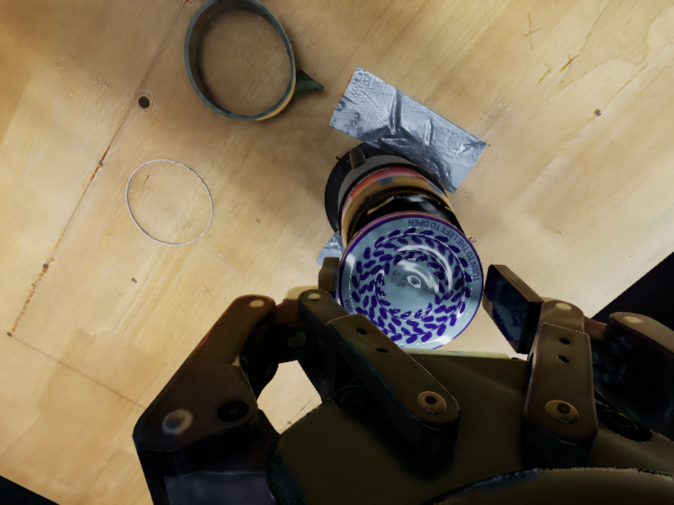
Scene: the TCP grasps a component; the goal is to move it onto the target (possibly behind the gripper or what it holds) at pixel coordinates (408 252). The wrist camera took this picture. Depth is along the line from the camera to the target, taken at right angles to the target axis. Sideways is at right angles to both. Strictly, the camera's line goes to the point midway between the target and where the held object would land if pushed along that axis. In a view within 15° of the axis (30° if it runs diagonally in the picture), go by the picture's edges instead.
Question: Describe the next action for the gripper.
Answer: Swing the component's tail end 4.4 degrees left and 8.4 degrees away from the camera, pivoting on its leading end. Shift the component 6 mm right and 4 mm towards the camera. Then guide it straight on.
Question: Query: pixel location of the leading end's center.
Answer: (407, 281)
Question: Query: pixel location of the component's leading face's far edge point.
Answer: (433, 342)
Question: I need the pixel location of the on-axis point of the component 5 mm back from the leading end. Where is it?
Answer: (409, 284)
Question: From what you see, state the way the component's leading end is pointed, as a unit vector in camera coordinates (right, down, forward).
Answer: [0.02, -0.18, 0.98]
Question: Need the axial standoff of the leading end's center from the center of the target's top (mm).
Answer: 24 mm
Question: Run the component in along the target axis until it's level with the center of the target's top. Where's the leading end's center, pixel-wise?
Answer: (400, 263)
